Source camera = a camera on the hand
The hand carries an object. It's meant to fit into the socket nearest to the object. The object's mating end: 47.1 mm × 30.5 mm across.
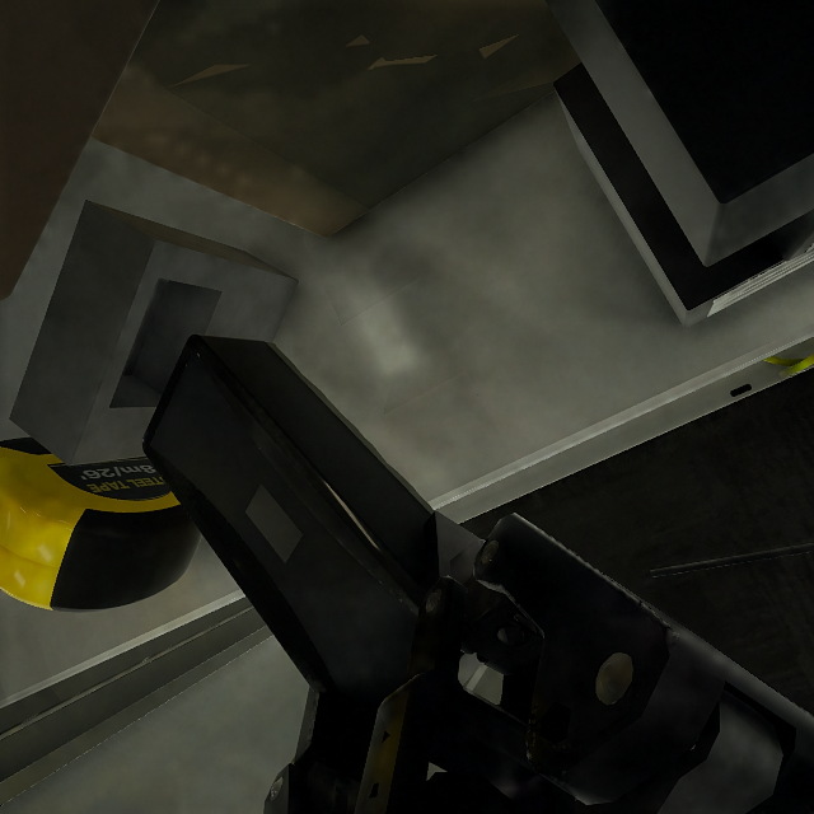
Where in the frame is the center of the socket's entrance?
(167, 347)
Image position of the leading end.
(203, 389)
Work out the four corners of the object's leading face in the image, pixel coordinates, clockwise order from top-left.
(189, 330), (265, 338), (214, 438), (138, 443)
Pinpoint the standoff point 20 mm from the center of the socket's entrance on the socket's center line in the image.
(208, 373)
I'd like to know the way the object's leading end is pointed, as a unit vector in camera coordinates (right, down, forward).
[-0.65, -0.61, 0.45]
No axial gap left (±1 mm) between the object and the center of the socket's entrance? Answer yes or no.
no
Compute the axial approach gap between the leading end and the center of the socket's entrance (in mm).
22.9 mm
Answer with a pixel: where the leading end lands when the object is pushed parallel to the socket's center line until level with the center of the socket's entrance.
(156, 358)
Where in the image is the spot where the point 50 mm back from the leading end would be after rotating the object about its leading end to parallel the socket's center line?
(317, 465)
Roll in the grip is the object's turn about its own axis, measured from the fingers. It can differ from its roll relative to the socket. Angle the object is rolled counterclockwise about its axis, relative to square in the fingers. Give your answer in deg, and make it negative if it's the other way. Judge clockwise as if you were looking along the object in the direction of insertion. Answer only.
7.6
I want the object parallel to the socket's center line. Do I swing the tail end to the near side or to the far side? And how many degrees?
far side, 6.6 deg
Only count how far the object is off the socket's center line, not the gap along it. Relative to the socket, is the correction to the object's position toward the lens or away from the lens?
Away from the lens
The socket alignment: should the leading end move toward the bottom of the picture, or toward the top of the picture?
up
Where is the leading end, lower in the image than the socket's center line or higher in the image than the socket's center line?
lower
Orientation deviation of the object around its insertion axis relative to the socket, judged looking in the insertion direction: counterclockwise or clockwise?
counterclockwise
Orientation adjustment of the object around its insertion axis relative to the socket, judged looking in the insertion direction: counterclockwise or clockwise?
clockwise
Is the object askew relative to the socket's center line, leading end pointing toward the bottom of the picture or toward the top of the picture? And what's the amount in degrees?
up, 12.7 deg
